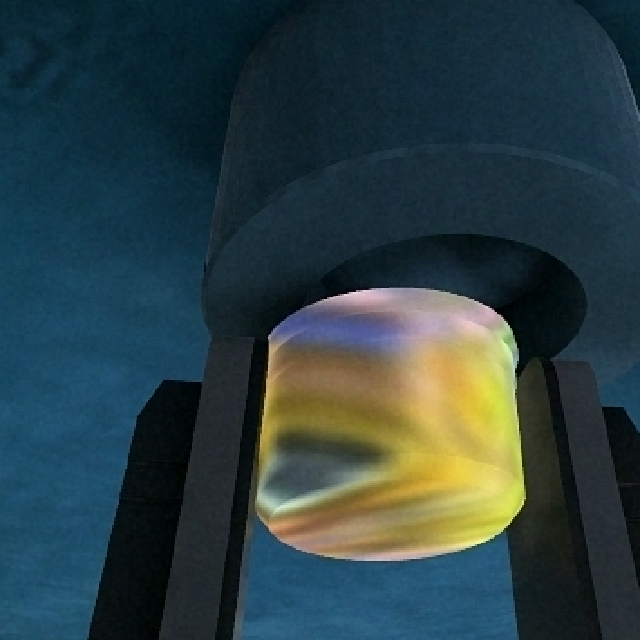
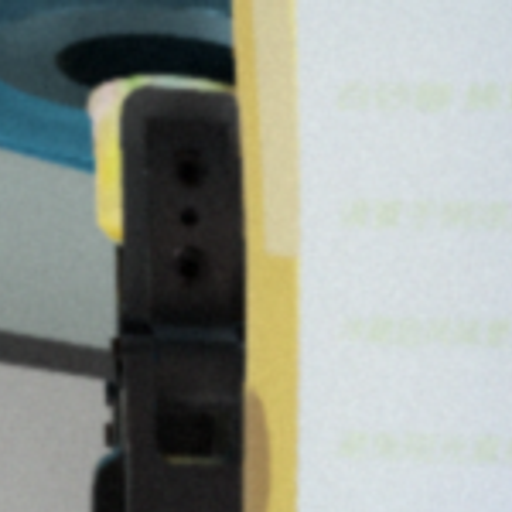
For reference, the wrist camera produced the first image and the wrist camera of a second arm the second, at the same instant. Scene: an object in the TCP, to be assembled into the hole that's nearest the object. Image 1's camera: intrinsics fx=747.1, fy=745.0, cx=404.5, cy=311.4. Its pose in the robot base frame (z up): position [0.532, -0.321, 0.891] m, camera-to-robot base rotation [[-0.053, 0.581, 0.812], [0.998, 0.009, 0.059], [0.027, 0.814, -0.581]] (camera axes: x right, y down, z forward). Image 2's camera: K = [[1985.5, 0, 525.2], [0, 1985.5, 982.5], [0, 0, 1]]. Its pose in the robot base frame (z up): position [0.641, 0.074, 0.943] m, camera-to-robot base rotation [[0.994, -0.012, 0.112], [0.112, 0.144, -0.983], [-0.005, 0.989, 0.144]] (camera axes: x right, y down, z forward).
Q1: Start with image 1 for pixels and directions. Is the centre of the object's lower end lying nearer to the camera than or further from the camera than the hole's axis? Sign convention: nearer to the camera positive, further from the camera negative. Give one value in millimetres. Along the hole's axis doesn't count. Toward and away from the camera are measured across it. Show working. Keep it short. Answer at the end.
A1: Image 1: leading end at (389, 358), hole at (442, 325)
Image 2: leading end at (182, 104), hole at (165, 69)
Let g be the gap along the axis, d the offset away from image 1's camera, and s the offset to the right in image 1
s ≈ -7.6 mm
In image 1 it looks 4.0 mm out along the axis: 0.83 g + 0.56 d + 0.02 s = 4.0
In image 2 it looks 3.1 mm across the axis (right is positive): 0.99 d - 0.15 s = 3.1
Solving: g = 3.7 mm, d = 2.0 mm
Final answer: -2.0
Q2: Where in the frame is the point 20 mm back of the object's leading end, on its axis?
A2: (392, 495)
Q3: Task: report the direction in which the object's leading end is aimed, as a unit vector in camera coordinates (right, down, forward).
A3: [-0.03, -0.82, 0.57]
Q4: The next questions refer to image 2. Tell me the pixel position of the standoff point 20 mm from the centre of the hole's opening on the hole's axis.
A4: (167, 186)
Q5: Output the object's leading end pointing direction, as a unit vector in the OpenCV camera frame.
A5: [-0.01, -0.99, -0.14]
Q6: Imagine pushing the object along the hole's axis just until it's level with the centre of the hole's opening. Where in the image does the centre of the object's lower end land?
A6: (182, 82)
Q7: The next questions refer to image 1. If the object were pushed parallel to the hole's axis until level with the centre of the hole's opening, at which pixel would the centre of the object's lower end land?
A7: (389, 335)
